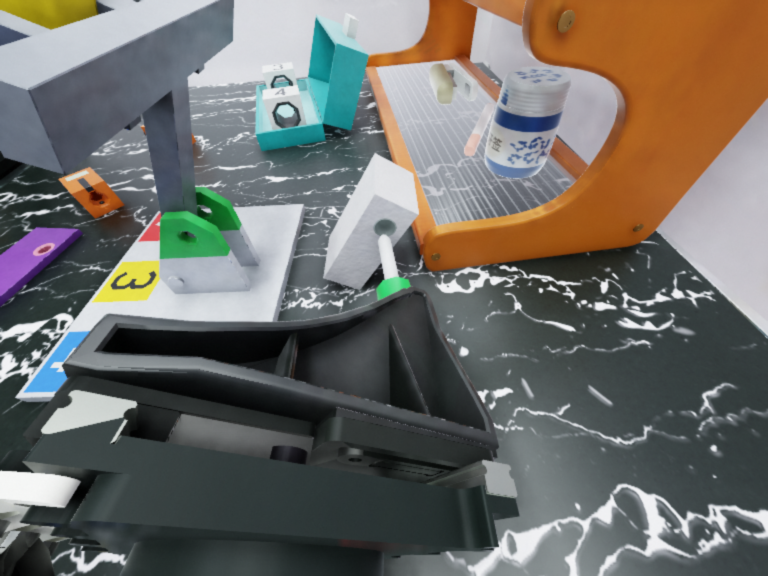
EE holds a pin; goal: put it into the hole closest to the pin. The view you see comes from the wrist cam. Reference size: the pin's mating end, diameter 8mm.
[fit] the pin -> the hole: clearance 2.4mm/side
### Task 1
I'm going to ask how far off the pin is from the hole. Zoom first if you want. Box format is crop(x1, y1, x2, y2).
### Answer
crop(330, 170, 430, 270)
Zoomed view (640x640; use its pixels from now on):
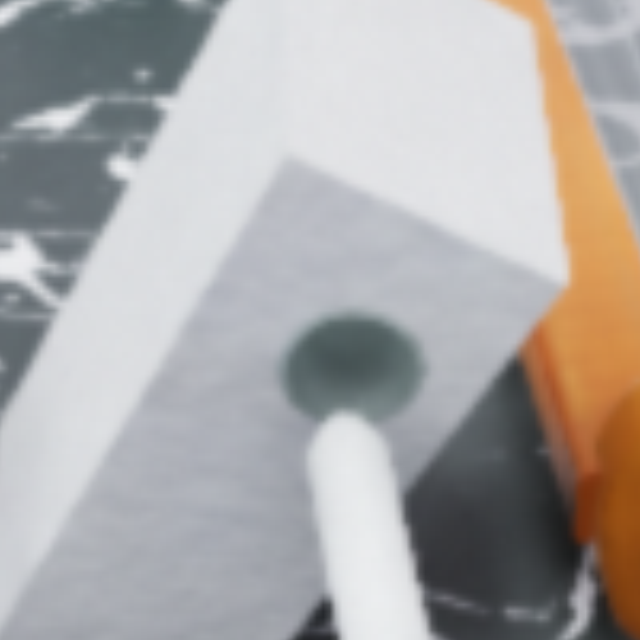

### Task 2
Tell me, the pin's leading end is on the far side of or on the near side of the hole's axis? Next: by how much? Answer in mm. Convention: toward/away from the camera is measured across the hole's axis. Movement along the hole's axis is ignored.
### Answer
far side, 4 mm

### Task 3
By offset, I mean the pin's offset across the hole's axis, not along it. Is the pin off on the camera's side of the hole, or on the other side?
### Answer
the other side

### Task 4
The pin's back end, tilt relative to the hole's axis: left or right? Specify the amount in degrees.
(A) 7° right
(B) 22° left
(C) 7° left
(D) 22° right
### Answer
A

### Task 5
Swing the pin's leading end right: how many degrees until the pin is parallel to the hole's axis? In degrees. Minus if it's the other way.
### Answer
7
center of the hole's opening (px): [351, 370]
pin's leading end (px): [341, 429]
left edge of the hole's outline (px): [286, 372]
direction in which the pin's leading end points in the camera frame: [-0.13, -0.76, 0.63]
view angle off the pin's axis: 41°
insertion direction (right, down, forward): [-0.02, -0.77, 0.64]
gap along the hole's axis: 4 mm
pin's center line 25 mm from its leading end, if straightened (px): [346, 611]
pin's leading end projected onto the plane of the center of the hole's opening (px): [341, 405]
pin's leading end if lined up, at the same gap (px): [352, 394]
